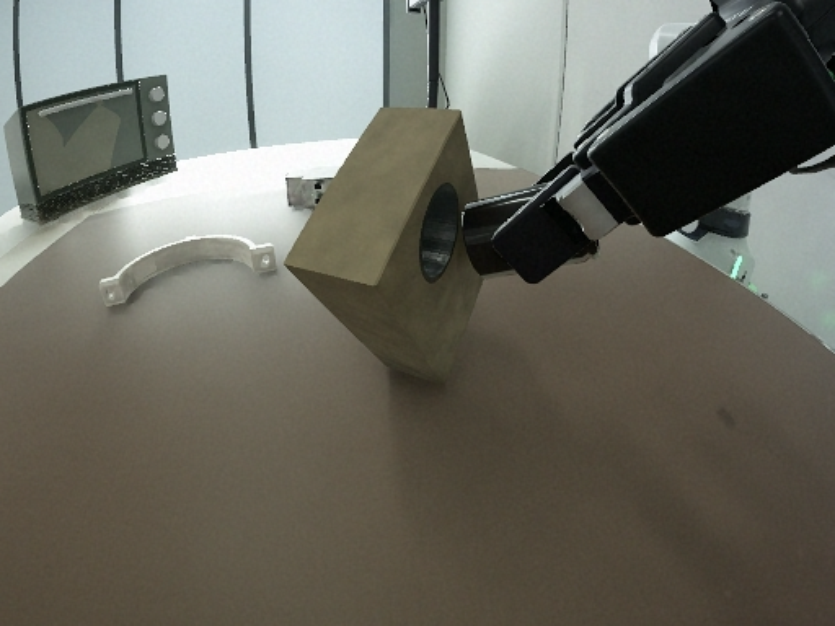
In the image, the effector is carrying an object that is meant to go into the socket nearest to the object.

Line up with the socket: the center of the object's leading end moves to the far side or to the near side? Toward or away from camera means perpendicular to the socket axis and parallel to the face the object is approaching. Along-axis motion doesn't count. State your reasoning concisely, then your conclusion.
Leading end at [478, 241], socket at [441, 233]
Gap along the axis ≈ 8.5 mm
Pushed straight in, it lands at [457, 237]
Its miss has a component of 16.2 px to the far side
Scale that way ≈ 0.9 px/mm
Offset = 16.2 / 0.9 = 18.0 mm
Answer: Near side

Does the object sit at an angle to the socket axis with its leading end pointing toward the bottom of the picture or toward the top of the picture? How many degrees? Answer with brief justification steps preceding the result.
Leading end at [478, 241]
10 mm back along its center line: [502, 235]
If it were straight, that would be at [503, 246]
The difference has a component of 10.3 px toward the top of the picture
At about 2.67 px/mm, that's 10.3 / 2.67 = 3.9 mm
Its rear end leans asin(3.9 / 10) = 23° that way, so its leading end points toward the bottom of the picture
Answer: Down, 23 deg

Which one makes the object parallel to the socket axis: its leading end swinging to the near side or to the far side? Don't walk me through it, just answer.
Near side

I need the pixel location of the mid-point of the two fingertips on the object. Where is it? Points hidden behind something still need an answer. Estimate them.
[517, 245]

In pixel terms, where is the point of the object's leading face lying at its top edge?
[470, 203]

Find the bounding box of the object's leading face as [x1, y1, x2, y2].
[460, 202, 492, 279]

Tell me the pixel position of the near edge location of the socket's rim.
[423, 230]

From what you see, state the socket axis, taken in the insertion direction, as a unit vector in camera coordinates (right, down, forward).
[-0.90, -0.24, 0.36]

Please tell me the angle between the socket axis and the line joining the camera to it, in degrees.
70 deg

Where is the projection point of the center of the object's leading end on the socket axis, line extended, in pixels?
[464, 237]

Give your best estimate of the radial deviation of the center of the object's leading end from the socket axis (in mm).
18.0 mm
